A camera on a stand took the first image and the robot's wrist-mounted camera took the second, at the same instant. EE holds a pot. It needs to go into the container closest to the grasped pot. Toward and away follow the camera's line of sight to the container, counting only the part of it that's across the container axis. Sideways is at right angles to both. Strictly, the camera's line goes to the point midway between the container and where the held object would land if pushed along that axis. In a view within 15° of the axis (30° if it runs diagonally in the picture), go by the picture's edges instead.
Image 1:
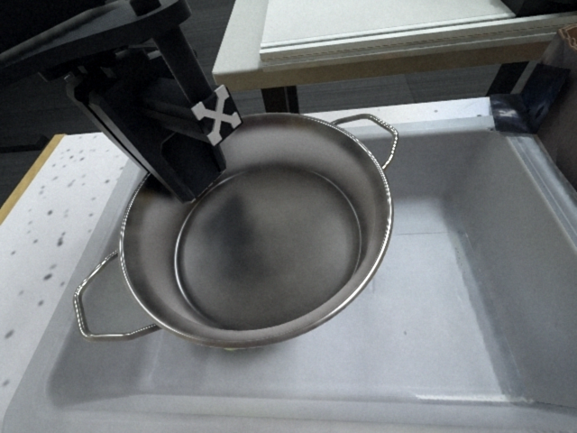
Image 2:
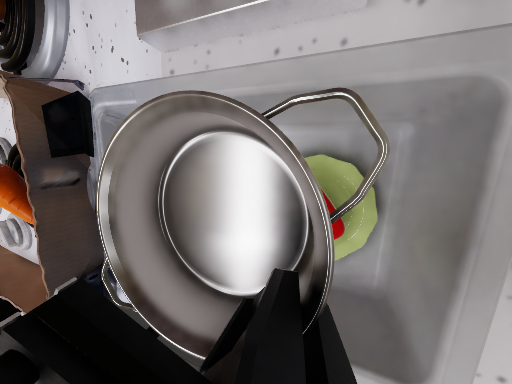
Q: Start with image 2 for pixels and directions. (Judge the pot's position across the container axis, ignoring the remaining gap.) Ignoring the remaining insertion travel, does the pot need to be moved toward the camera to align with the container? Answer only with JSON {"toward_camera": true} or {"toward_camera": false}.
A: {"toward_camera": false}
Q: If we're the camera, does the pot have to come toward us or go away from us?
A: away from us
